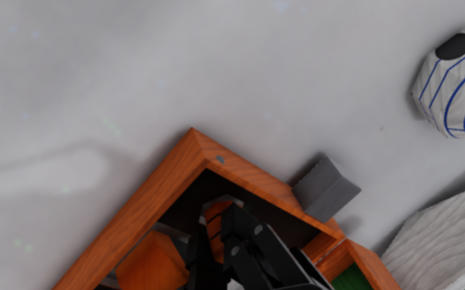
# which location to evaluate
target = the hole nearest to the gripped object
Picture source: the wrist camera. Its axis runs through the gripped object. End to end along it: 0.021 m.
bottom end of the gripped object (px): (222, 212)
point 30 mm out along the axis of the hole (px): (244, 268)
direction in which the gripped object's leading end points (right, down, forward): [-0.18, -0.75, 0.64]
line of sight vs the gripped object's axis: 52 deg
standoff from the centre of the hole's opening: 1.6 mm
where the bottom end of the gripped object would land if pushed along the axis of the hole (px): (221, 209)

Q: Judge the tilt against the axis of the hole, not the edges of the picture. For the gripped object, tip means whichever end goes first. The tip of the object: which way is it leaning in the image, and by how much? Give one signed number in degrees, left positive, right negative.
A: -7°

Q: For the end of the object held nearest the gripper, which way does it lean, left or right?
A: left

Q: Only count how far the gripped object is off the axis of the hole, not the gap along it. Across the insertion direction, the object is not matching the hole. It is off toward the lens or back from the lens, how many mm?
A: Toward the lens, 1.7 mm.

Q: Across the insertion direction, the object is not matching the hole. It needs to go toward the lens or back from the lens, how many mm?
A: Back from the lens, 1.7 mm.
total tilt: 8 deg
